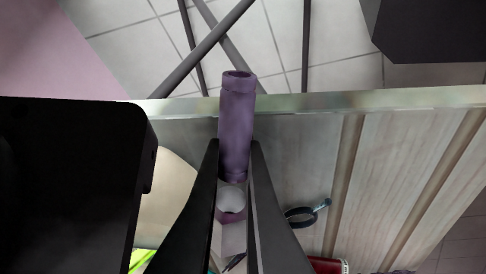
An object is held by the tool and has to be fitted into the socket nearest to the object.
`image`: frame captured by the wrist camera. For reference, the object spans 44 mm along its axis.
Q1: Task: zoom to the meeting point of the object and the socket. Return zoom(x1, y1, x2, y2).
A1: zoom(140, 0, 370, 230)
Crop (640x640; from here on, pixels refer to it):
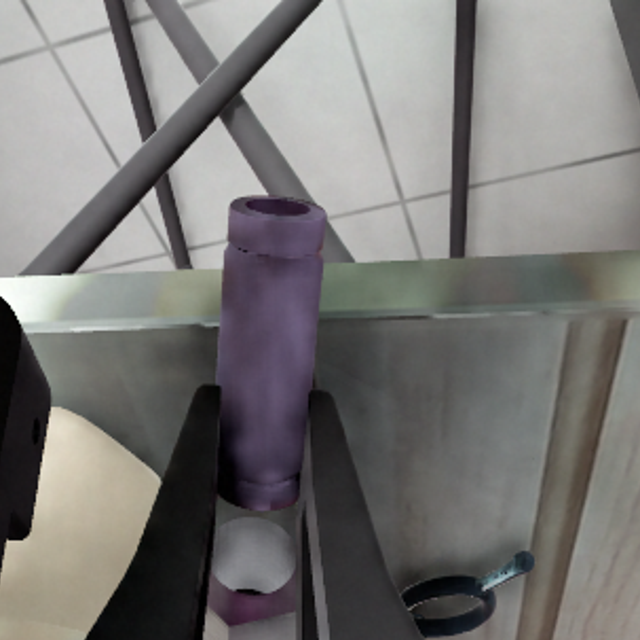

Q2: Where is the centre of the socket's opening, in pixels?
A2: (252, 553)

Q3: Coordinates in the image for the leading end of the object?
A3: (257, 489)

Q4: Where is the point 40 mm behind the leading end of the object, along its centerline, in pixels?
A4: (276, 235)

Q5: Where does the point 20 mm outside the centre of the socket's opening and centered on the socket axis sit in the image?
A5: (257, 488)

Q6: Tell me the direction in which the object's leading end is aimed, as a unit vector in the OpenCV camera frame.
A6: [-0.07, 0.90, 0.43]

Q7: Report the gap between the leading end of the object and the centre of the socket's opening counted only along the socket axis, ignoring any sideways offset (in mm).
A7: 17 mm

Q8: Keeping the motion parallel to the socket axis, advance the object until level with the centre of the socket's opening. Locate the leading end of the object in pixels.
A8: (253, 545)

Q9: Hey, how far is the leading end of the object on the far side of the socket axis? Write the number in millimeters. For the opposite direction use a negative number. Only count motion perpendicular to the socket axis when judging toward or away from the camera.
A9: +2

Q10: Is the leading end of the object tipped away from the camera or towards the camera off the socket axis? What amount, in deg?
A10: towards, 25°

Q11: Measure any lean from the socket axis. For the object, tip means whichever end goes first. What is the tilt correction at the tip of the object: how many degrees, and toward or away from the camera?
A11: 25° away from the camera
